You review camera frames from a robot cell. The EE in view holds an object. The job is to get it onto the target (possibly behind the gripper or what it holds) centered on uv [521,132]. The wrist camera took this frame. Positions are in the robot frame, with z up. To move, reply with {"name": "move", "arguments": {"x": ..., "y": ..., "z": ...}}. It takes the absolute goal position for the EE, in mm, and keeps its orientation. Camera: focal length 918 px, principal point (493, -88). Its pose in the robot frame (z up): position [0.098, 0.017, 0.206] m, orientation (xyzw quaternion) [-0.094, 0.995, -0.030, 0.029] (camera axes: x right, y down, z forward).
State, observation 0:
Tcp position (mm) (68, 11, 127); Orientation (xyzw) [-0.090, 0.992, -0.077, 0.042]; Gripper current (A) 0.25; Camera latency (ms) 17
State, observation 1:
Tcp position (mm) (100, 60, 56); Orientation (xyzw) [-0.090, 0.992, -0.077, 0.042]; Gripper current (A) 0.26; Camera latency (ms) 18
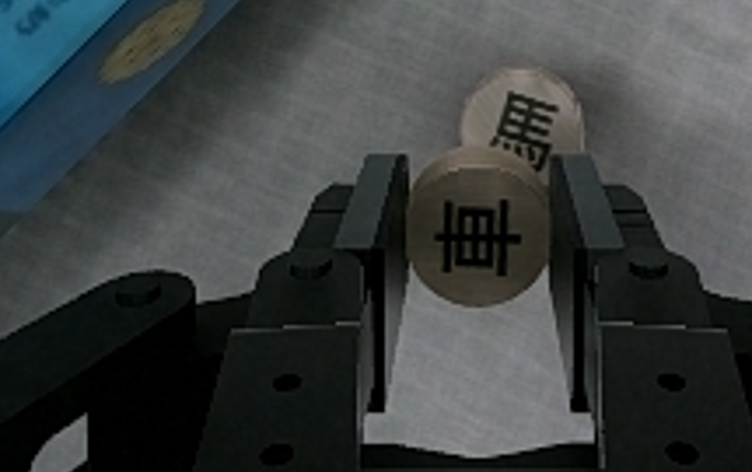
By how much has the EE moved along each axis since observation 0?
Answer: (32, 49, -71)
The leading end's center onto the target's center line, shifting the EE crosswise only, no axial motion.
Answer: {"name": "move", "arguments": {"x": 95, "y": 49, "z": 56}}
